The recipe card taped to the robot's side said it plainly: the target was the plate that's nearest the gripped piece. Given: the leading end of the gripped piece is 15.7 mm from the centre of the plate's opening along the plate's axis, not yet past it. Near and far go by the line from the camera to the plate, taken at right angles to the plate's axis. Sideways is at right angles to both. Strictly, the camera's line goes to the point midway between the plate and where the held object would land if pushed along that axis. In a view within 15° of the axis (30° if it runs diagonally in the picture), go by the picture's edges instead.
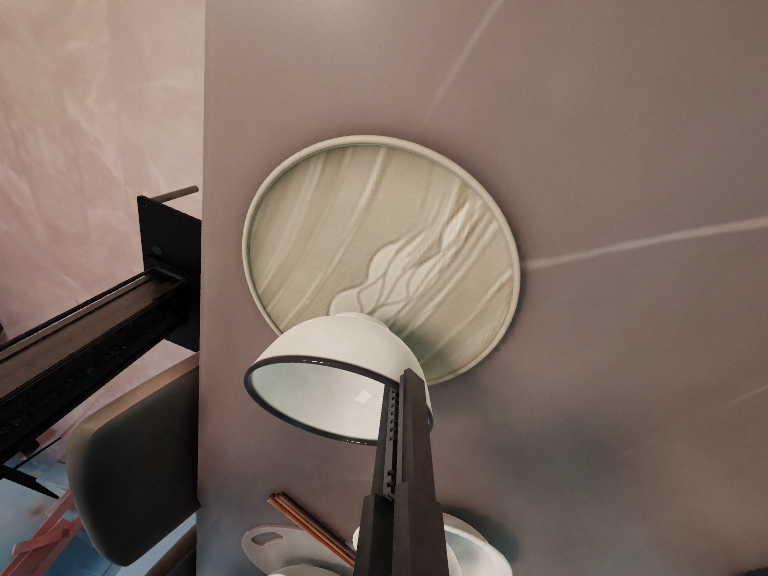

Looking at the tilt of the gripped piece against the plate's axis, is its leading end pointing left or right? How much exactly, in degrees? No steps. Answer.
left, 6°
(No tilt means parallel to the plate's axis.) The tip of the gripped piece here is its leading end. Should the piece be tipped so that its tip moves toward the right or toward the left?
Its tip should move toward the right.
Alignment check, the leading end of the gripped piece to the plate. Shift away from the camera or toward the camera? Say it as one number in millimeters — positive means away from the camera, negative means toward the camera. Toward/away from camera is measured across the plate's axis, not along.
-27
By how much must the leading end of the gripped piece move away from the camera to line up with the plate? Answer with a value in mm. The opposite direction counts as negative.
-27
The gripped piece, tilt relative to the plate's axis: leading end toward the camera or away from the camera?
toward
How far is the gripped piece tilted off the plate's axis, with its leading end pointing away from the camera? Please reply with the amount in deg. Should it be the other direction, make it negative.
-15
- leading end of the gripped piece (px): (359, 332)
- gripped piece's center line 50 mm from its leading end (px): (341, 397)
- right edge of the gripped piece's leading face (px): (390, 342)
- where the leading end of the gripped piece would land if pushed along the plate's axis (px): (365, 319)
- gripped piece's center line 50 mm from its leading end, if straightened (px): (337, 384)
